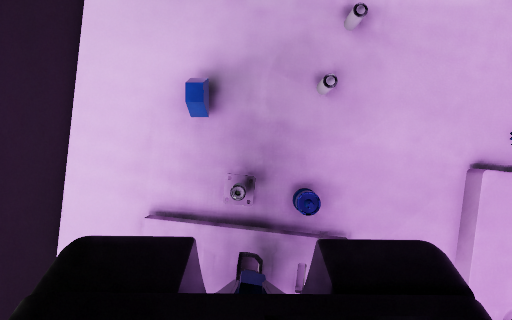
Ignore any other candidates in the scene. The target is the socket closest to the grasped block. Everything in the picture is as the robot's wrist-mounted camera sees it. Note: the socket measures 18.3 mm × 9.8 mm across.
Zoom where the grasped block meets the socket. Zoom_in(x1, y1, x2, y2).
zoom_in(200, 220, 300, 320)
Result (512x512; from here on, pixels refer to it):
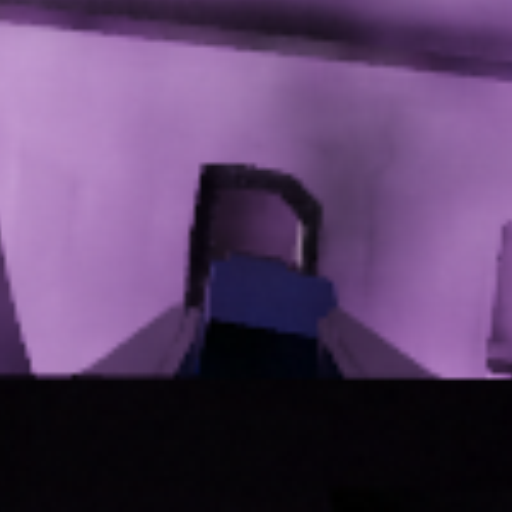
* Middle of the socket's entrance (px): (254, 273)
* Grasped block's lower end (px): (253, 336)
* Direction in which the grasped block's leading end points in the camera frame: [-0.02, 0.02, 1.00]

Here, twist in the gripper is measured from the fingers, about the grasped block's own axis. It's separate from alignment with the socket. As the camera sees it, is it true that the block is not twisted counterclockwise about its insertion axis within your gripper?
Yes

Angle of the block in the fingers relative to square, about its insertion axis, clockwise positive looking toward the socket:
+9°
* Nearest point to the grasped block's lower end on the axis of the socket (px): (252, 317)
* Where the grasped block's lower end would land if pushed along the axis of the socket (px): (254, 291)

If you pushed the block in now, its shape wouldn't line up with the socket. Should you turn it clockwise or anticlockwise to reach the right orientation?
Turn it anticlockwise.
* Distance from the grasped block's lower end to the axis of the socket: 2.0 mm
